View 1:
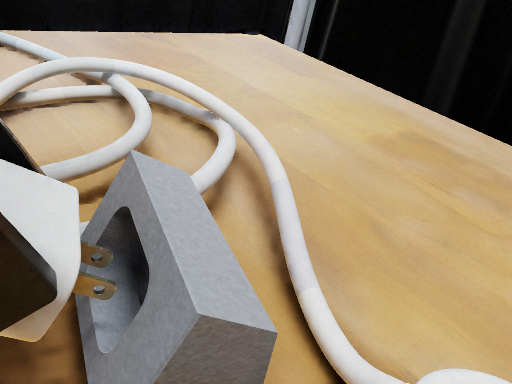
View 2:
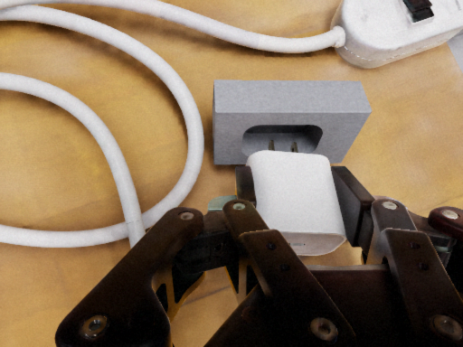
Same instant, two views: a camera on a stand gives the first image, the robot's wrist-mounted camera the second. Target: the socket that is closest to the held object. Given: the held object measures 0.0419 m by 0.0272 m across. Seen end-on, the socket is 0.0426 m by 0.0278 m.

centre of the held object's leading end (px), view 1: (112, 276)
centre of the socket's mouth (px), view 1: (114, 274)
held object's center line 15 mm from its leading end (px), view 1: (60, 260)
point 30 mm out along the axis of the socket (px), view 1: (3, 244)
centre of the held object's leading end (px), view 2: (281, 143)
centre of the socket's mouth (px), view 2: (281, 141)
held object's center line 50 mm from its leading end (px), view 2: (293, 228)
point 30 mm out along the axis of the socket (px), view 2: (289, 190)
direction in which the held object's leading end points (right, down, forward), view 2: [-0.02, -0.83, 0.55]
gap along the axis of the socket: 0 mm
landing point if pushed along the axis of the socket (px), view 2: (281, 142)
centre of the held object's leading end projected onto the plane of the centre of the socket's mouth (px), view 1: (113, 276)

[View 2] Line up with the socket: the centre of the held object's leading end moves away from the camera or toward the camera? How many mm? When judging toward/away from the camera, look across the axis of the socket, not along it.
toward, 1 mm

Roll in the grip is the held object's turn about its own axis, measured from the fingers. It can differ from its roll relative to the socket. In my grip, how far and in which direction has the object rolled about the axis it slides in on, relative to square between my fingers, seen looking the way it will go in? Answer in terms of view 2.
8° clockwise

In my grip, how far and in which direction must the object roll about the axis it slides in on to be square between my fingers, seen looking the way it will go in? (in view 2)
8° counterclockwise

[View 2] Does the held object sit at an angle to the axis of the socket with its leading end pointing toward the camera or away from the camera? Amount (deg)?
away, 1°

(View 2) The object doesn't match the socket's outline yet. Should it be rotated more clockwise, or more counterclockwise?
It should be rotated more counterclockwise.

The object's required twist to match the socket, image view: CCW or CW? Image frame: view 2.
CCW

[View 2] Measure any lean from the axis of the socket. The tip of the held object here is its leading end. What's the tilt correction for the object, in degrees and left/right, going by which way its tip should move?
2° left

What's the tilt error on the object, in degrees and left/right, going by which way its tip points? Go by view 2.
2° right

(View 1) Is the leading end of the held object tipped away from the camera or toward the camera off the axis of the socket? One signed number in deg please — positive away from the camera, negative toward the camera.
-1
